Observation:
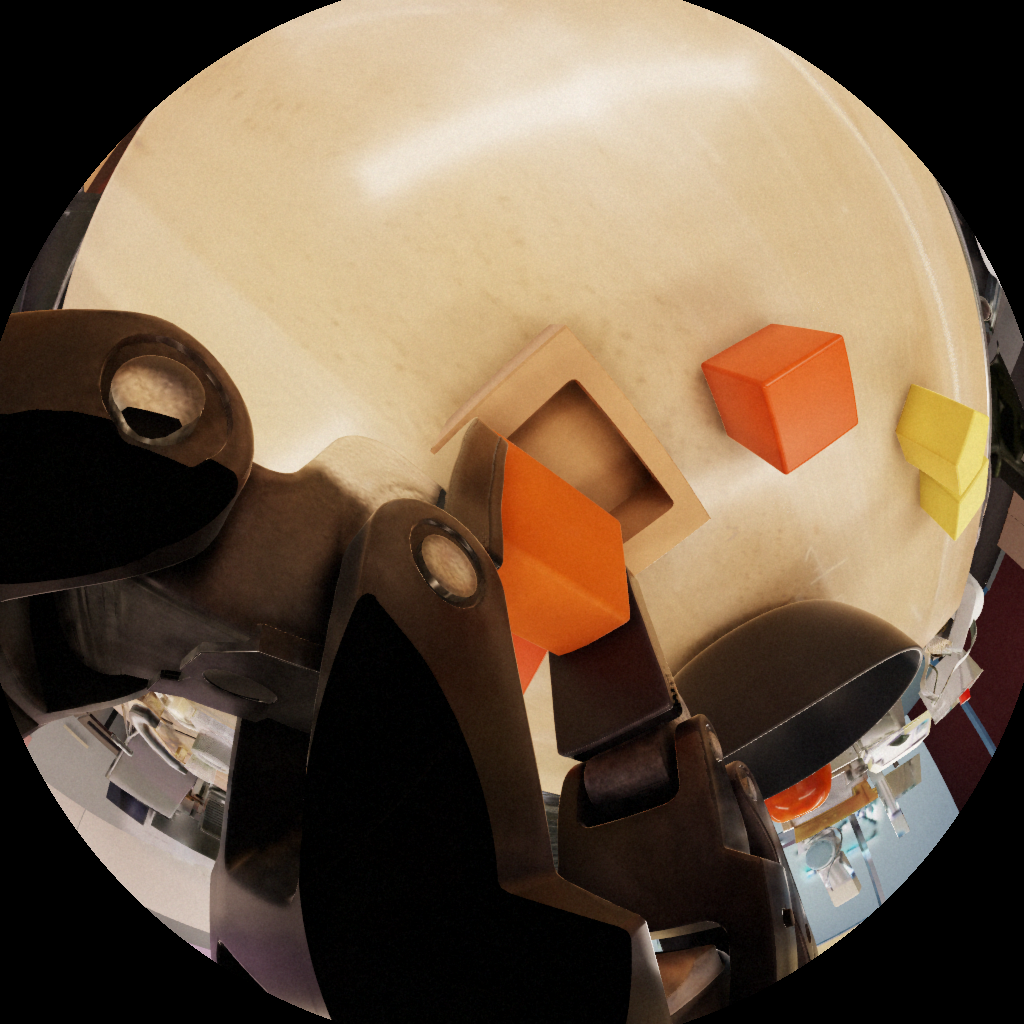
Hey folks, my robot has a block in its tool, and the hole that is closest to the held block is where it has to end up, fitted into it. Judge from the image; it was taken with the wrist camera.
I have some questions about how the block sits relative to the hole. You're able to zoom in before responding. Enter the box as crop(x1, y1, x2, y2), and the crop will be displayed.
crop(310, 250, 780, 720)
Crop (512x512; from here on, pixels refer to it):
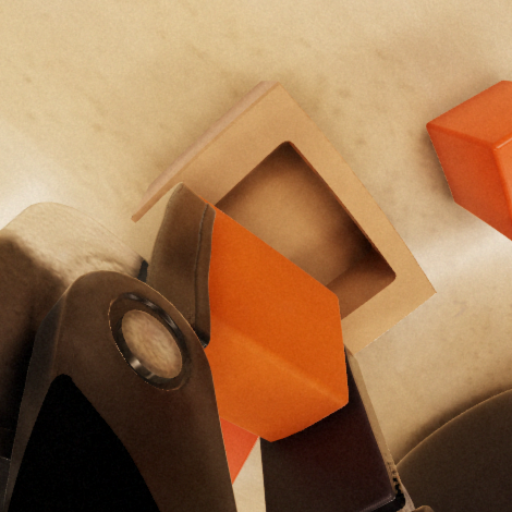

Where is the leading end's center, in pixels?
[242, 276]

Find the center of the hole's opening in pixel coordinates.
[308, 248]

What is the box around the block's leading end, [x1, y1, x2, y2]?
[142, 188, 339, 344]

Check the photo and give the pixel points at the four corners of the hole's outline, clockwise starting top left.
[199, 216], [288, 137], [398, 277], [320, 336]

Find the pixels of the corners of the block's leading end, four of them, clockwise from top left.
[193, 188], [339, 295], [280, 344], [142, 256]

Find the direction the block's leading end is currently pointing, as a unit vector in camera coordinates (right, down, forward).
[0.12, -0.59, 0.80]

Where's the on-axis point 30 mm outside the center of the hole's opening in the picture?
[349, 329]

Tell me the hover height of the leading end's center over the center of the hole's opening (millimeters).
4.0

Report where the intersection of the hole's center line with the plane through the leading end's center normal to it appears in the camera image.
[312, 256]

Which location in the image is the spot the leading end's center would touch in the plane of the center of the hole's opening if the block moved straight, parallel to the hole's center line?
[241, 267]

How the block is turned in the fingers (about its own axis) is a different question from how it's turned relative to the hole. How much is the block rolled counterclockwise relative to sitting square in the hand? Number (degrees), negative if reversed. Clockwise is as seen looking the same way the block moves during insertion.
11

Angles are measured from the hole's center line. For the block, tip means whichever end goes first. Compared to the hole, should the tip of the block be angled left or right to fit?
Left.

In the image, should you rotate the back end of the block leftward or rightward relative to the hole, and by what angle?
Rightward, 10°

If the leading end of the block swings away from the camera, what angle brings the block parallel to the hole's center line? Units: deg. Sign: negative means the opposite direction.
5

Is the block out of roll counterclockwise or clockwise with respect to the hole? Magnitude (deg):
10° counterclockwise

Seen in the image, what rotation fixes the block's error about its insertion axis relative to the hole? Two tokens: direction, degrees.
clockwise 10
